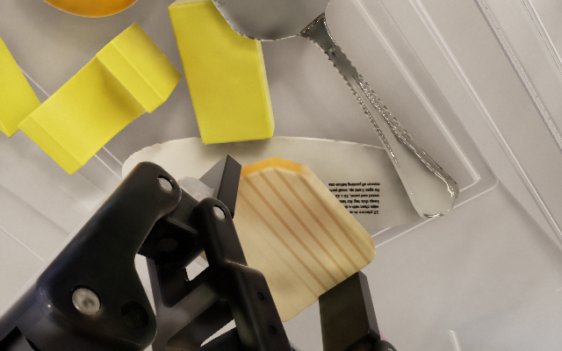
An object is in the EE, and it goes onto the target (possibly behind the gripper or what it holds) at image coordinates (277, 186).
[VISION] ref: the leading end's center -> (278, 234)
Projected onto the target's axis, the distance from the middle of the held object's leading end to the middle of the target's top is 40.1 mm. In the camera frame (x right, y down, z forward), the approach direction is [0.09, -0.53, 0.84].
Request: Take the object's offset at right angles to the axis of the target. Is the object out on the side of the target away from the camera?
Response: No
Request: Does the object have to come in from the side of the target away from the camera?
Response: No
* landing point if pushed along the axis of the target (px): (286, 182)
